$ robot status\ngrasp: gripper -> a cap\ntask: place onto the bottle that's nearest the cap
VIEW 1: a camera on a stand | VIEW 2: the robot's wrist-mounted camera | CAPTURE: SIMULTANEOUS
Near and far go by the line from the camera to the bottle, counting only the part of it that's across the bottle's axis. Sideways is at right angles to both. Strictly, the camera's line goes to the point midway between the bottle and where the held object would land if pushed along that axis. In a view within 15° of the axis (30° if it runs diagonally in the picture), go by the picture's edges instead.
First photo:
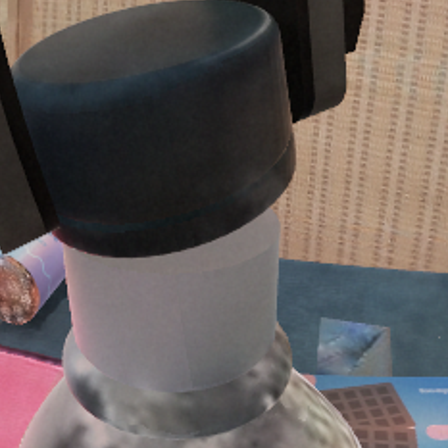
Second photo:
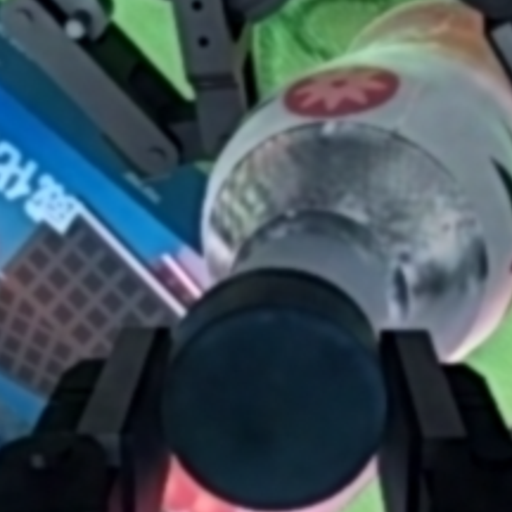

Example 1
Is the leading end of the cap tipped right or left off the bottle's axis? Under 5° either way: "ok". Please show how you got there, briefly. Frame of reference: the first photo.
Leading end at (166, 176)
10 mm back along its center line: (150, 99)
If it were straight, that would be at (169, 93)
The difference has a component of 18.9 px left
At about 8.62 px/mm, that's 18.9 / 8.62 = 2.2 mm
Its back end leans asin(2.2 / 10) = 13° that way, so its leading end points right
Final answer: Right

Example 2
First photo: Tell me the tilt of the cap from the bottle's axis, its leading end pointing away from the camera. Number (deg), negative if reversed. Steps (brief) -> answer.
If it were straight, the cap would be seen about 70° from end-on
It's seen about 61° from end-on
Its back end leans 70 - 61 = 9° closer to the camera, so its leading end points farther from the camera
Final answer: 9

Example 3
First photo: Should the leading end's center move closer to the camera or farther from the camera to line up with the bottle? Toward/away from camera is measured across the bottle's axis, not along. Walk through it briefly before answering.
The first photo: leading end at (166, 176), bottle at (170, 218)
The second photo: leading end at (275, 366), bottle at (285, 345)
Let g be the gap along the axis, d the offset away from the first photo's camera, and s the offset to the right in the first photo
s ≈ -0.5 mm
In the first photo it looks 5.0 mm out along the axis: 0.91 g + 0.41 d = 5.0
In the second photo it looks 3.5 mm out along the axis: 0.47 g + 0.88 d + 0.09 s = 3.5
Solving: g = 4.8 mm, d = 1.4 mm
Final answer: Closer

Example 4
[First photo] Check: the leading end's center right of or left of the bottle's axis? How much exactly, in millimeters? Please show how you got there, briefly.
Leading end at (166, 176), bottle at (170, 218)
Gap along the axis ≈ 4.9 mm
Pushed straight on, it lands at (166, 213)
Its miss has a component of 3.7 px left
Scale that way ≈ 8.07 px/mm
Offset = 3.7 / 8.07 = 0.5 mm
Final answer: Left, 0.5 mm
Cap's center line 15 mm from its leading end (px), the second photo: (273, 407)
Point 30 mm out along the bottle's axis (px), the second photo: (222, 435)
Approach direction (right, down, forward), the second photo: [0.27, -0.30, 0.92]
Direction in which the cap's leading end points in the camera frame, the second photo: [0.00, -0.26, 0.97]
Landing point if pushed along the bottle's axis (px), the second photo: (284, 354)
